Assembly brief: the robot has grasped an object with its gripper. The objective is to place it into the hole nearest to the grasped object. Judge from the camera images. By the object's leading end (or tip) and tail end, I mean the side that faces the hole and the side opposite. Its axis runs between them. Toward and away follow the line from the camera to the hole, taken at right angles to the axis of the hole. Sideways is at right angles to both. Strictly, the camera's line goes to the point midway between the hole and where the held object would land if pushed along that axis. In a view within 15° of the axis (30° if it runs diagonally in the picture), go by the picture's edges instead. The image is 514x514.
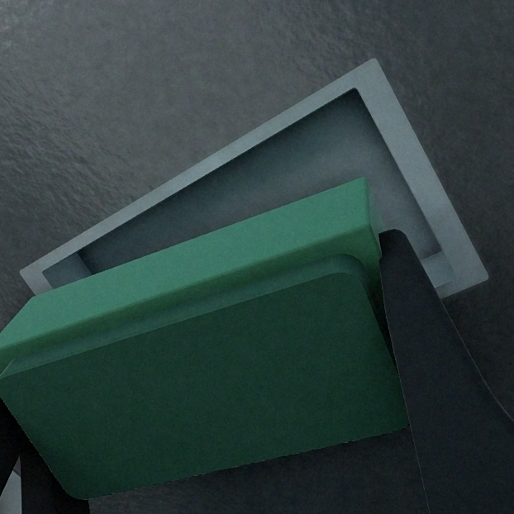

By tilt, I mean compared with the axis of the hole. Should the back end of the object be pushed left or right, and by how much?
Left, 4°
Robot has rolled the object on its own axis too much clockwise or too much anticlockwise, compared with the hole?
clockwise
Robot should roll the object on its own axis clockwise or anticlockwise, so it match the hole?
anticlockwise
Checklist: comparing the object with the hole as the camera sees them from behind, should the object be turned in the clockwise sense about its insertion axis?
No
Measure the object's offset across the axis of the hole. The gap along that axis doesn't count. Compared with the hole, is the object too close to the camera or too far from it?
Too far
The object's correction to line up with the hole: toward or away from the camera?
Toward
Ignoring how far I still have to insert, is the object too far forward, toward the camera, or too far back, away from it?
It's too far back.
